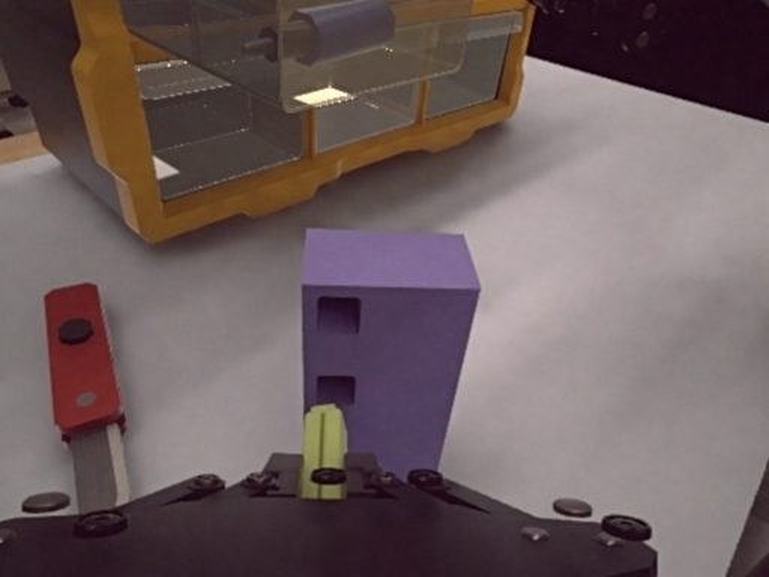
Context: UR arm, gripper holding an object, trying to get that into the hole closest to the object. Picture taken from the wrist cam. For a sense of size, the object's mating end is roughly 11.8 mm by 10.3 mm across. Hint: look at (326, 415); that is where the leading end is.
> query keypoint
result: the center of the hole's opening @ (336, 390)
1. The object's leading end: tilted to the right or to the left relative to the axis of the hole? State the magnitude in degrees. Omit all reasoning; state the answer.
0°

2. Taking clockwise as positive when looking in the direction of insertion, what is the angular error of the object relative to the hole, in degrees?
-12°

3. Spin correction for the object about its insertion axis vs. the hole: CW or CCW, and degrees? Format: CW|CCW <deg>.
CW 12

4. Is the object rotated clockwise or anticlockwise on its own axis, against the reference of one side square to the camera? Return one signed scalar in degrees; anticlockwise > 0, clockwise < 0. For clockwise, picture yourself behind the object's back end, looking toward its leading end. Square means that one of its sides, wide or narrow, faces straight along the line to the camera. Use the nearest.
13

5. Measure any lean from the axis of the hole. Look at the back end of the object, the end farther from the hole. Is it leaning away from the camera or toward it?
Toward it

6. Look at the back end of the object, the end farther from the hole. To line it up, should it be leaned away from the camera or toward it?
Away

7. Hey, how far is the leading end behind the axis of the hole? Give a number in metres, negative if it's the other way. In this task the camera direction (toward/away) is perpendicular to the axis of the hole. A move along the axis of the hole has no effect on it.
-0.004

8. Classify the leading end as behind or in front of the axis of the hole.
in front

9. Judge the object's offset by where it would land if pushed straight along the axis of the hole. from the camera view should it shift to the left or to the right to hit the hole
to the right

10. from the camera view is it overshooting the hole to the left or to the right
to the left

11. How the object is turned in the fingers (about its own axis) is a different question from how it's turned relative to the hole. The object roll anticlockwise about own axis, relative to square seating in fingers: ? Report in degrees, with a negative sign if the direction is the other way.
12

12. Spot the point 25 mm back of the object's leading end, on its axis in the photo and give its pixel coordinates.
(323, 490)

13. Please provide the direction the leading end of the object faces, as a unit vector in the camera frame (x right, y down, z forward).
[-0.06, -0.57, 0.82]

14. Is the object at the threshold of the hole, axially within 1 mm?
no

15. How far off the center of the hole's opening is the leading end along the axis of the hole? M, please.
0.013 m

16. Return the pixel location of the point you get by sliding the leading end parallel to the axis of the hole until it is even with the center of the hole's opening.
(327, 382)
